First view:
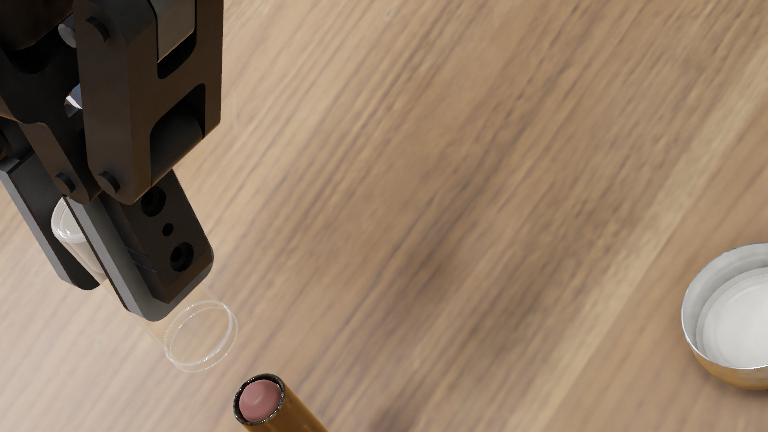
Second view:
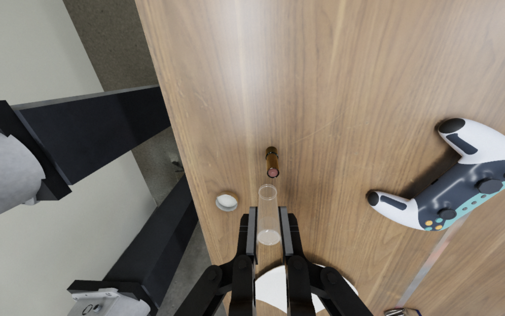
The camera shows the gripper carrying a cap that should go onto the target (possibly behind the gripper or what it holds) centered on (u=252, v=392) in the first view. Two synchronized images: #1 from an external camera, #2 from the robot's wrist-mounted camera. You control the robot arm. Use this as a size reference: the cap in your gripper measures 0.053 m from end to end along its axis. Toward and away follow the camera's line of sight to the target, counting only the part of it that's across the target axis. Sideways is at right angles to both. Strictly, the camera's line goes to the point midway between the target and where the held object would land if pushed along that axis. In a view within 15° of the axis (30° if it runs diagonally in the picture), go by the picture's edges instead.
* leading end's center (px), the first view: (204, 339)
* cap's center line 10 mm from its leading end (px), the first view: (183, 316)
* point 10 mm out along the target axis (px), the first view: (233, 372)
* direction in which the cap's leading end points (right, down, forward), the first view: [0.41, 0.58, 0.70]
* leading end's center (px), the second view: (267, 191)
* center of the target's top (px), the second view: (273, 174)
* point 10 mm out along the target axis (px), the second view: (273, 179)
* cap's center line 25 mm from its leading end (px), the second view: (268, 209)
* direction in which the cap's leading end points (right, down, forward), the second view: [0.06, -0.49, 0.87]
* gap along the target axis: 32 mm
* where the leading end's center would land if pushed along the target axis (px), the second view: (267, 173)
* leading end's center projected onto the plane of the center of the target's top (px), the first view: (267, 406)
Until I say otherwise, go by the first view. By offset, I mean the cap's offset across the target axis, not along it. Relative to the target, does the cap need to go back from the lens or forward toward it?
Back from the lens, 7 mm.
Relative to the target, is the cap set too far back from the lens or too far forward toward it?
Too far forward toward the lens, 7 mm.
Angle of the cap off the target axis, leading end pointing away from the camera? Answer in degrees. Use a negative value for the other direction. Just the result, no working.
0
